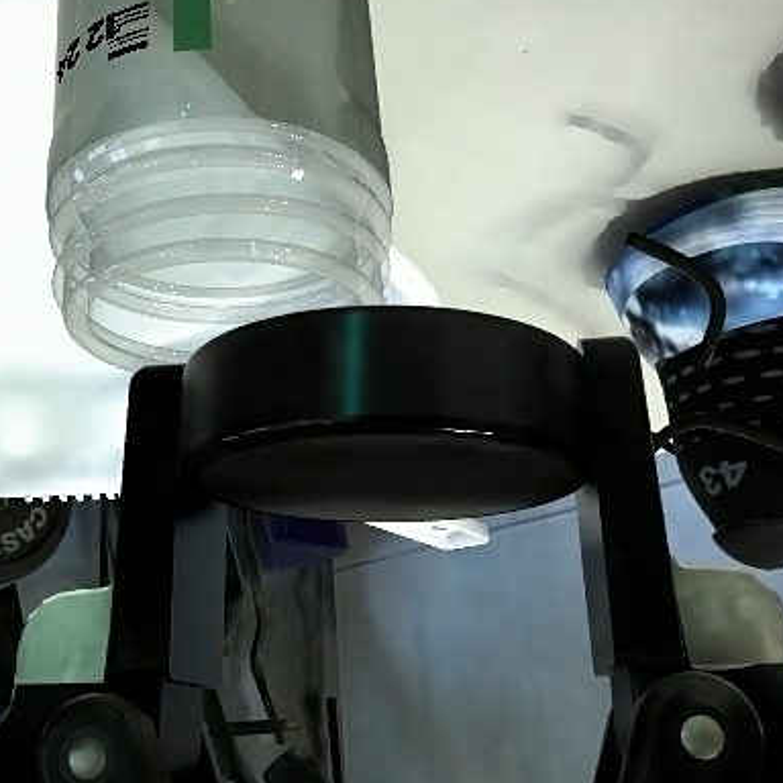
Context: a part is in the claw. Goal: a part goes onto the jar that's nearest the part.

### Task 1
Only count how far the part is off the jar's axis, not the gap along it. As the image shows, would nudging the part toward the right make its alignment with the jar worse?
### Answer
Yes
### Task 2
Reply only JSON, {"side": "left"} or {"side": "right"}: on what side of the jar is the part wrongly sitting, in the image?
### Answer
{"side": "right"}
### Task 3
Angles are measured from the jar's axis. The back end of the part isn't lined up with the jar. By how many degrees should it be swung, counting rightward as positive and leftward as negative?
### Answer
+5°
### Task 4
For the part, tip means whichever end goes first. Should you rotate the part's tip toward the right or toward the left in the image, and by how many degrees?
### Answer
Toward the left, 5°
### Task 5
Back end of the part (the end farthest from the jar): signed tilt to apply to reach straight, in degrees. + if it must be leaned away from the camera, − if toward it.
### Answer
-2°
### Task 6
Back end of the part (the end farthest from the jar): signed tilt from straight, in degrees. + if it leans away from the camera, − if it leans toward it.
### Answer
2°
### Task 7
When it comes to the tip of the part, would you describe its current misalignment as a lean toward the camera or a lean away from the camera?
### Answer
Toward
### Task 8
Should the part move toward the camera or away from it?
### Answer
away
